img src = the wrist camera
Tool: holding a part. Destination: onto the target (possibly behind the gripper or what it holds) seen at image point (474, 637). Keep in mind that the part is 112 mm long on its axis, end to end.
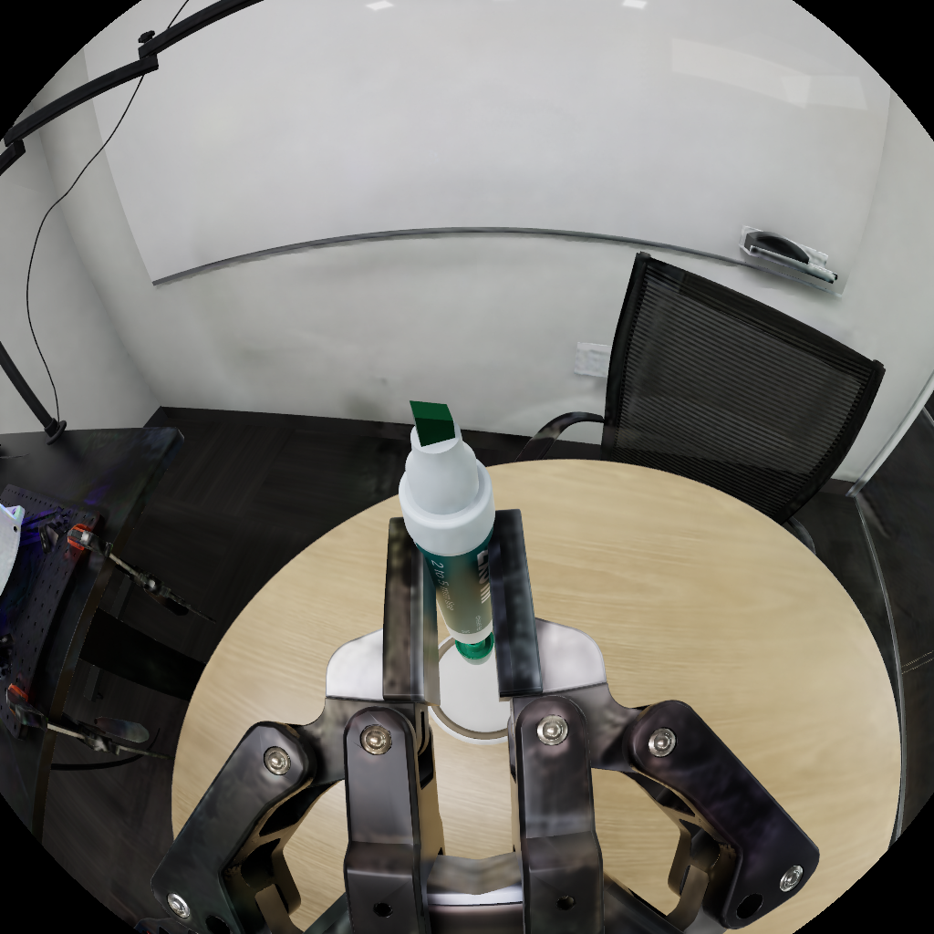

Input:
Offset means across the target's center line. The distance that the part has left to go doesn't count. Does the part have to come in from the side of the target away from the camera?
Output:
No
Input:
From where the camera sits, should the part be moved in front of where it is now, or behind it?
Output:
behind
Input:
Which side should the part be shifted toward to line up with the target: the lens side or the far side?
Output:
the far side
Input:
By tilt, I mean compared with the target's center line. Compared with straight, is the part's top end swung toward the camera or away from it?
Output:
The top end is swung toward the camera.
